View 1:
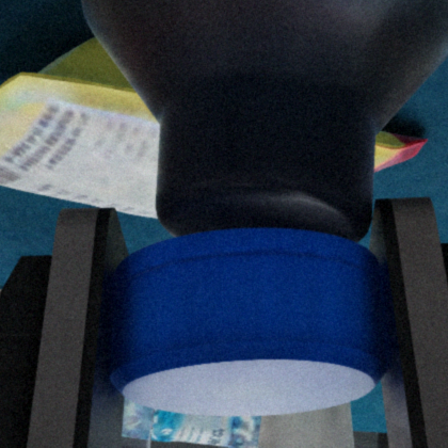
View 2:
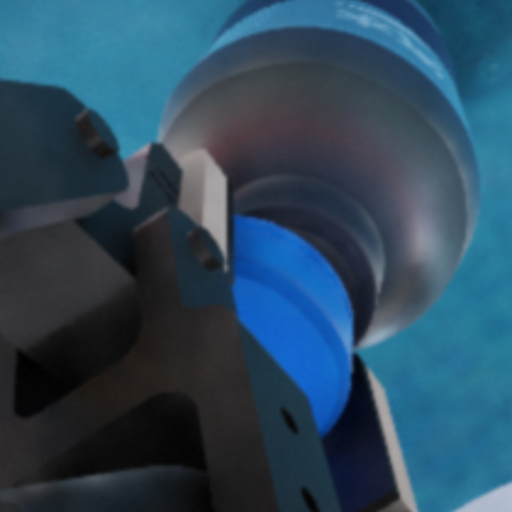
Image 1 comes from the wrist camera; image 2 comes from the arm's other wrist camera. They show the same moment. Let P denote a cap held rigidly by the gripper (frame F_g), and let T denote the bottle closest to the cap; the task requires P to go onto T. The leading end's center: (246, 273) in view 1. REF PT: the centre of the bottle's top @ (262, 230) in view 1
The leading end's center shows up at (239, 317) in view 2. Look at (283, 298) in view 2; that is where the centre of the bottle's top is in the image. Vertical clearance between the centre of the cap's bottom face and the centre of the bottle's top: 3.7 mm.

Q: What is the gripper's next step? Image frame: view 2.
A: Tilt the cap's rear end 4 degrees left and 3 degrees closer to the camera, pivoting on its leading end. Shift the cap 5.6 mm right and 3.0 mm closer to the camera. Then push it straight on.
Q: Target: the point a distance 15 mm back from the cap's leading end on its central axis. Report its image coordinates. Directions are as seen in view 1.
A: (251, 392)
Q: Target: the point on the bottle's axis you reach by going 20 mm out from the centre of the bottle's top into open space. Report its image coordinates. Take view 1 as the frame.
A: (254, 393)
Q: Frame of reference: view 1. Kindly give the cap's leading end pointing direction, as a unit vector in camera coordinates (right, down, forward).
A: [-0.02, -0.84, 0.55]
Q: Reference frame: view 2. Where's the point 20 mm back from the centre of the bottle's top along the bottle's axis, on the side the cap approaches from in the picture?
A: (268, 365)
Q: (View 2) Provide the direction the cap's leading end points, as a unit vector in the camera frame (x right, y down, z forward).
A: [0.05, -0.40, 0.91]
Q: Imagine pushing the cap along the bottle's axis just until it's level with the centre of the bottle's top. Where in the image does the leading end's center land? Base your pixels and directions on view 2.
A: (243, 306)
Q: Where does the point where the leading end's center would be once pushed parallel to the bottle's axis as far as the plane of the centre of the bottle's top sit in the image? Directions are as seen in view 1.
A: (248, 246)
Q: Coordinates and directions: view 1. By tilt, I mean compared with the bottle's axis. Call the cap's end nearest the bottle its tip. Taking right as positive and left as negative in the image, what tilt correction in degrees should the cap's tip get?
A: 5°
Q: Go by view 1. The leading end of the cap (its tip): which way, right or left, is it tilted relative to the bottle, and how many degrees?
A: Left, 5°
